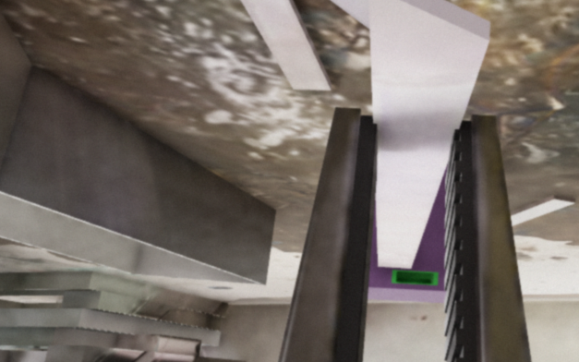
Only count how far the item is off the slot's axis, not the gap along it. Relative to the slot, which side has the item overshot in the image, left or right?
Left
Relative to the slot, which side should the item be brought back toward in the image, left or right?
Right
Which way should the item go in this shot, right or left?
It should go right.
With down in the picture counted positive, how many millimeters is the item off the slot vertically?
-5.0 mm
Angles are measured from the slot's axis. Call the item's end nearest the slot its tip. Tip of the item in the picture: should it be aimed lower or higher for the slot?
lower
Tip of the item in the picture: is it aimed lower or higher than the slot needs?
higher
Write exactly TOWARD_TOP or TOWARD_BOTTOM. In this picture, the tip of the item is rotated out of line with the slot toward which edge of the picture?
TOWARD_TOP
